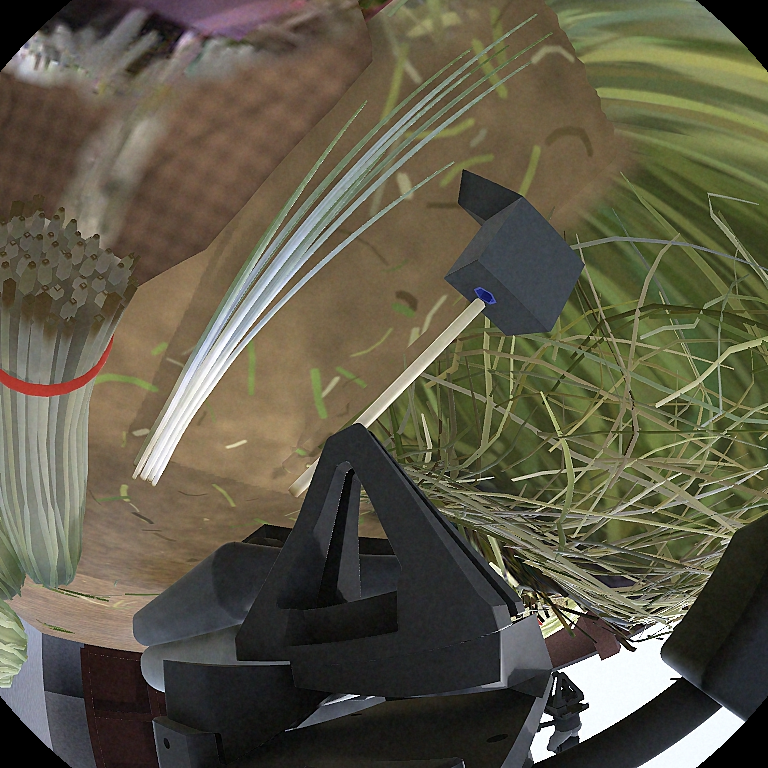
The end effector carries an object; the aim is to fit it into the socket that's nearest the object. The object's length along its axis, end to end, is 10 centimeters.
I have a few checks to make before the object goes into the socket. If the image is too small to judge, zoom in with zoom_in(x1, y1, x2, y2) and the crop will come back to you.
zoom_in(410, 280, 510, 380)
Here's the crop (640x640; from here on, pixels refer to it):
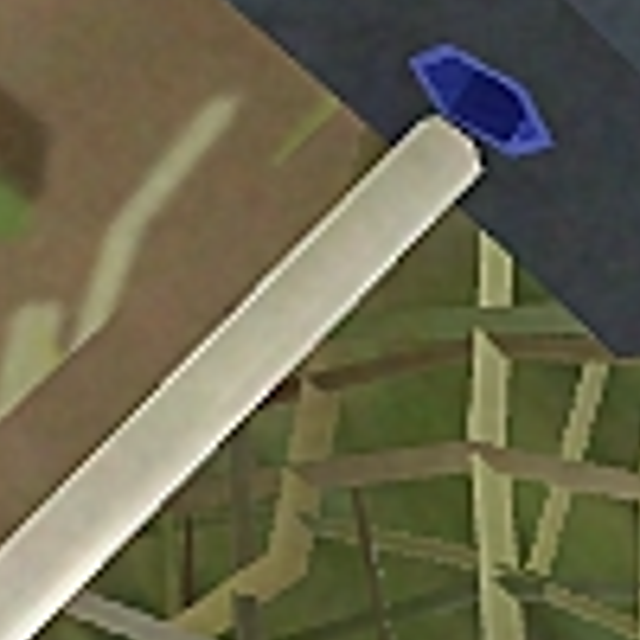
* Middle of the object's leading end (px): (452, 144)
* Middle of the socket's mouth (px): (480, 101)
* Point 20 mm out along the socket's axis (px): (308, 358)
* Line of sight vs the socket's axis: 63°
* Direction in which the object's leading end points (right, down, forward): [0.70, -0.71, 0.06]
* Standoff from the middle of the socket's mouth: 3.5 mm
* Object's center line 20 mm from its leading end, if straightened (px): (276, 406)
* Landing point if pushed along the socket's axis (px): (480, 102)
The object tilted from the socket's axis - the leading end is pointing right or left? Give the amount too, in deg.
9° right
